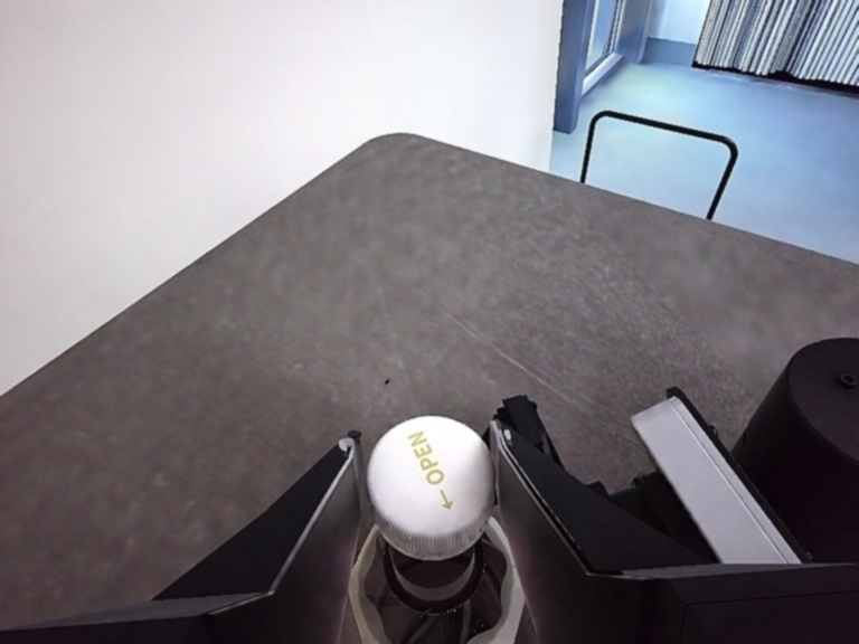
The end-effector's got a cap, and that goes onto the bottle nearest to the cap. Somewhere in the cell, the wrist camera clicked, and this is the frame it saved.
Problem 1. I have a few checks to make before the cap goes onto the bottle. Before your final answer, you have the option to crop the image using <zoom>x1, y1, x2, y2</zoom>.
<zoom>300, 374, 570, 644</zoom>
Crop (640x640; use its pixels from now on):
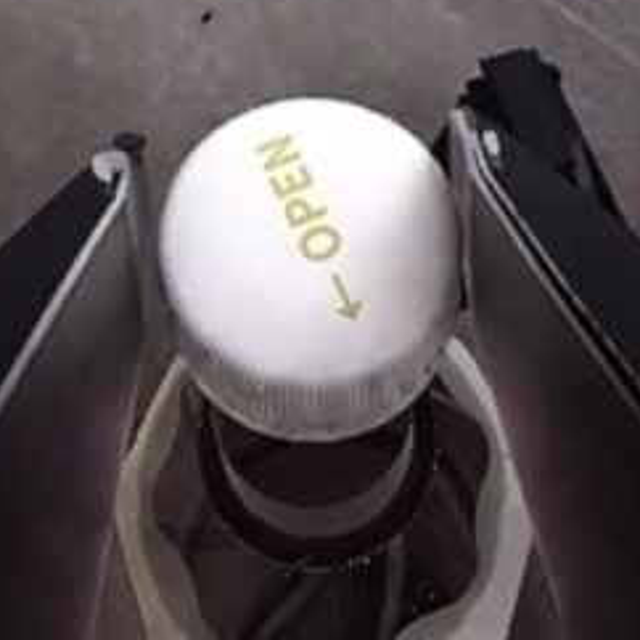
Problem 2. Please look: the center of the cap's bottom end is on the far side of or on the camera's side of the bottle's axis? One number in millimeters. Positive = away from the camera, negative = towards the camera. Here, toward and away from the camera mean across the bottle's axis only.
1.9
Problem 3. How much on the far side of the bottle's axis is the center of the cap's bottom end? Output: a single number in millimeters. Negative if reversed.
1.9
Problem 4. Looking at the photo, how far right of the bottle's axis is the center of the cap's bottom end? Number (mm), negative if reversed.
1.6
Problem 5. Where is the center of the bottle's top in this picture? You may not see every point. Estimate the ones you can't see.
[312, 394]
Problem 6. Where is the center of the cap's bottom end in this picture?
[313, 292]
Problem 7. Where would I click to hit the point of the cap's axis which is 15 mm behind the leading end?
[308, 227]
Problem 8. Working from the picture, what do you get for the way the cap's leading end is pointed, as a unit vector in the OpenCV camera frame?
[0.04, 0.68, 0.74]
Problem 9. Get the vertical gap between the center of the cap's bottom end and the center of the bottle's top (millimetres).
25.0 mm
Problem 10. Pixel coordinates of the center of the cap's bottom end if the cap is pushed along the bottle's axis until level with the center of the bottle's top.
[323, 376]
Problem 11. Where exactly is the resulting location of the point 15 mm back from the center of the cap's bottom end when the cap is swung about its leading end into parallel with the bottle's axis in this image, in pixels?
[305, 228]
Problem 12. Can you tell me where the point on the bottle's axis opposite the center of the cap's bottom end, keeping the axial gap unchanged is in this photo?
[300, 312]
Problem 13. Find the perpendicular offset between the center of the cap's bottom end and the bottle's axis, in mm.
2.5 mm
